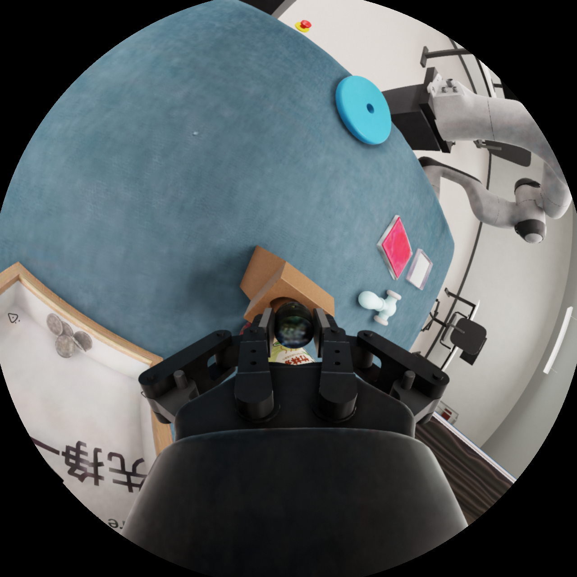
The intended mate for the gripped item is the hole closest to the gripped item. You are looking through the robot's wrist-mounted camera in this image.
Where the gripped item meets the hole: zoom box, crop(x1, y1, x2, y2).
crop(220, 260, 340, 380)
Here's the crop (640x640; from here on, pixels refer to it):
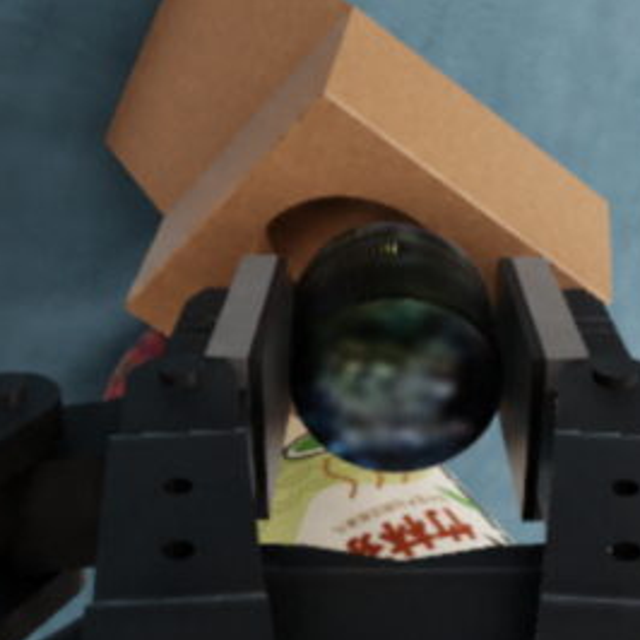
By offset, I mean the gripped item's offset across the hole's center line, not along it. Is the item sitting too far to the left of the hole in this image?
No
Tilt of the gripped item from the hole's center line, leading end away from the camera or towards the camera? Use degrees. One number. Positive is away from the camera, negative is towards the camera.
11.7
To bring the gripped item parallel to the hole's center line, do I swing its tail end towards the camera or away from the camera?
Away
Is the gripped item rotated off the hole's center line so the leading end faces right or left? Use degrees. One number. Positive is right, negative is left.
-7.3
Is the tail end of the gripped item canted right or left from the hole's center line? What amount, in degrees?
Right, 7.3°
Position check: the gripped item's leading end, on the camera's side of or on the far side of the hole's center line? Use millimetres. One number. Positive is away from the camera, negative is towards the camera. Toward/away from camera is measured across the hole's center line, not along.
-3.1
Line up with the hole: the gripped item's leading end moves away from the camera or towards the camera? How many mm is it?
Away, 3.1 mm
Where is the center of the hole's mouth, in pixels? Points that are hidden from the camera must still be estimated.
(354, 284)
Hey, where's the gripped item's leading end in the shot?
(392, 309)
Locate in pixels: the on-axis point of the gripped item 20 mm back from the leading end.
(396, 390)
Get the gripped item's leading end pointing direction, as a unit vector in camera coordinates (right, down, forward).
[-0.01, -0.42, 0.91]
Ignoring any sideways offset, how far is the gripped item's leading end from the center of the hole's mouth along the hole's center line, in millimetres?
6.9 mm
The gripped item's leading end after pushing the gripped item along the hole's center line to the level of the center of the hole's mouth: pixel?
(397, 278)
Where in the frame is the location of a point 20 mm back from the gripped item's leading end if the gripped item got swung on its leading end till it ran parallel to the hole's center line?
(372, 409)
